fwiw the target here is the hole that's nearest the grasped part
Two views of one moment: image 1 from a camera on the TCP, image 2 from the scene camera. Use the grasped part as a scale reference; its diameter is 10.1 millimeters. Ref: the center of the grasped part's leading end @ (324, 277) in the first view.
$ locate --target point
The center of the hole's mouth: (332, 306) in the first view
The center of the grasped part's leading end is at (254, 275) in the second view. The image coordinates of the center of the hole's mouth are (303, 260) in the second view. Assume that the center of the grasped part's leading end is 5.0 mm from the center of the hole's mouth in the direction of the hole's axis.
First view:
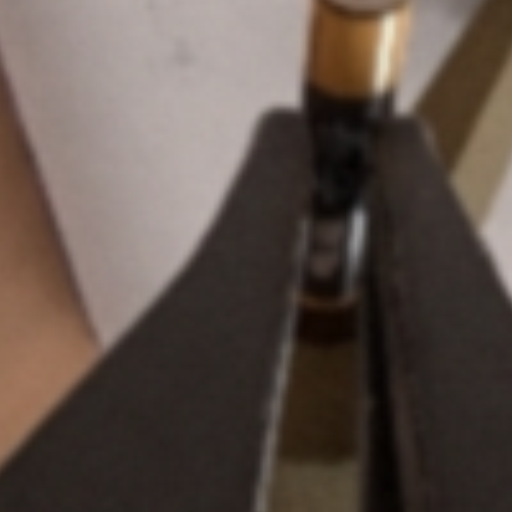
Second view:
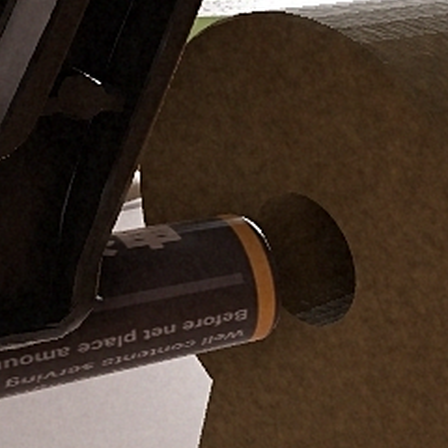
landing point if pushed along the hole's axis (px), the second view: (304, 258)
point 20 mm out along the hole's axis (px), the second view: (74, 335)

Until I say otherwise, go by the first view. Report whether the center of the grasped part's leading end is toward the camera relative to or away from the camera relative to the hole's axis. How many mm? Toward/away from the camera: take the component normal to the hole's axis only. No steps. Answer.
0 mm

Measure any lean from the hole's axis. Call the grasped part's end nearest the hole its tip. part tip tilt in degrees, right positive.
-14
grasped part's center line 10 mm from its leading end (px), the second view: (121, 300)

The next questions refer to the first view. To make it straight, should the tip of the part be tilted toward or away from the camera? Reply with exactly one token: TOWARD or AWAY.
TOWARD

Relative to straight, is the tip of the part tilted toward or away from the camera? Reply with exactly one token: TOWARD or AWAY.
AWAY
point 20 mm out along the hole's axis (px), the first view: (304, 183)
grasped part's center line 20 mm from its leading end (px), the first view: (341, 152)
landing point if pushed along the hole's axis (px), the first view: (331, 307)

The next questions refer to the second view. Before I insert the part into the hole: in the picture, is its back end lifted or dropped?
Lifted
